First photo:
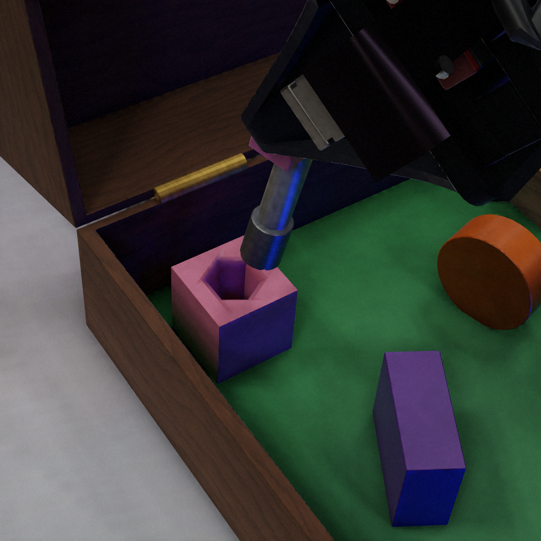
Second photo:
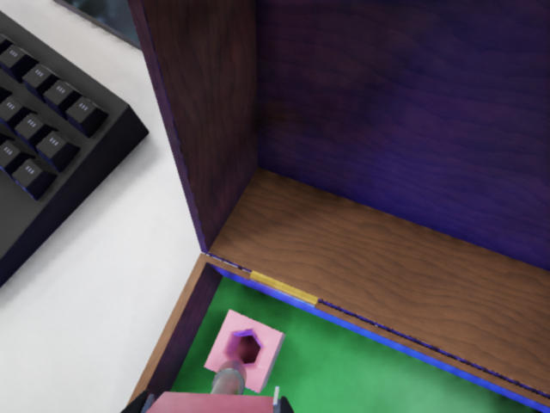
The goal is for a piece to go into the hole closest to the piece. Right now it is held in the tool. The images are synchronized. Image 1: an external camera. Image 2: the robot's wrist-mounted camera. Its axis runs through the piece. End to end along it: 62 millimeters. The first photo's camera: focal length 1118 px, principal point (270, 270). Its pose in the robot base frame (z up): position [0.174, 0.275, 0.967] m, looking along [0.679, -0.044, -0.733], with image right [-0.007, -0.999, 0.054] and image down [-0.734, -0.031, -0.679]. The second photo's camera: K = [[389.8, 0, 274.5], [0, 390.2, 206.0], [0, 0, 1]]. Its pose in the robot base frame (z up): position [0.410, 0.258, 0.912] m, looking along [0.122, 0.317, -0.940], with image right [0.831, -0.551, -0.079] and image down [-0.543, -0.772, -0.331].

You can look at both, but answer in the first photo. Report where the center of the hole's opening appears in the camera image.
(234, 278)
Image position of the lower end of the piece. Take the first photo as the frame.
(260, 255)
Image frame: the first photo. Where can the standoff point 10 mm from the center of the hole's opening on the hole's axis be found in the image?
(235, 253)
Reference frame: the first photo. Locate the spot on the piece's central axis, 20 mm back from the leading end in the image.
(278, 202)
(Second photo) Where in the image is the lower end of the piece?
(231, 375)
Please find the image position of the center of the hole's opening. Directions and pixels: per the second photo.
(243, 349)
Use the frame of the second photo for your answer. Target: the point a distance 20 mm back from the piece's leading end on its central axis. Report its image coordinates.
(226, 390)
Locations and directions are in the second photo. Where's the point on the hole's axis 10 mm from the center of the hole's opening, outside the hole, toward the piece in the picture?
(239, 350)
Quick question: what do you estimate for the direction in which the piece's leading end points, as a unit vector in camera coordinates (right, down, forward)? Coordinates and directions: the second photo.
[-0.02, 0.18, 0.98]
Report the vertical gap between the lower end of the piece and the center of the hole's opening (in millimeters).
16.5
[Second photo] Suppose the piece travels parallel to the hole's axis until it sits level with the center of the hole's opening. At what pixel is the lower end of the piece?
(239, 372)
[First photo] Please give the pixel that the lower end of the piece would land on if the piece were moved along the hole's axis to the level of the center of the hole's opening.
(257, 296)
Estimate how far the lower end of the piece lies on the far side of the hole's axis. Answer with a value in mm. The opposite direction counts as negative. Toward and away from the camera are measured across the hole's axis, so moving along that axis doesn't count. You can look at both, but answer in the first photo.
-6.2
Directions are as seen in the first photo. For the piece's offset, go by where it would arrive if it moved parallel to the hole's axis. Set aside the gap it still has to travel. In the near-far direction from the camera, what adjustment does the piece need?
Move it farther from the camera.
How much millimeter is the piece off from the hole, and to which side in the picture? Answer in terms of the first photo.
6.8 mm to the right
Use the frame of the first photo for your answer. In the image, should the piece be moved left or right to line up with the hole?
Left
